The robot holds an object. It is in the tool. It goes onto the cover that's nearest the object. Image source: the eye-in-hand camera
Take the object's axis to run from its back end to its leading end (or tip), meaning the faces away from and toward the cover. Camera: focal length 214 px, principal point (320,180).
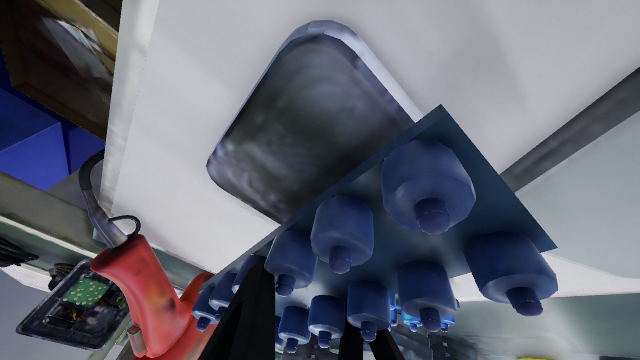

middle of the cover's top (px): (323,188)
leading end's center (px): (316,266)
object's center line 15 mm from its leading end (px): (311,297)
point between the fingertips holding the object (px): (315,282)
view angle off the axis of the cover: 48°
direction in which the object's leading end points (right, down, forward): [0.16, -0.61, 0.78]
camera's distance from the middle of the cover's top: 12.1 cm
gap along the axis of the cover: 37 mm
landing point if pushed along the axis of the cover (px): (328,209)

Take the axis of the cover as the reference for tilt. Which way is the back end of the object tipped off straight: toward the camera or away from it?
The back end is tipped toward the camera.

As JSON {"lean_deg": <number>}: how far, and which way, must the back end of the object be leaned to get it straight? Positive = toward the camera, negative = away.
{"lean_deg": -7}

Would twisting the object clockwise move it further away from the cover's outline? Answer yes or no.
No

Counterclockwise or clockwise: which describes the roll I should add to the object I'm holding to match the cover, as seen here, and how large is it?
Clockwise, 2°.

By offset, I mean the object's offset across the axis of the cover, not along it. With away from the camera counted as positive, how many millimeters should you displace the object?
-18 mm

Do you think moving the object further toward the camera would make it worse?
No

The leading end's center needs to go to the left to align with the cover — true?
yes
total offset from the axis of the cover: 19 mm
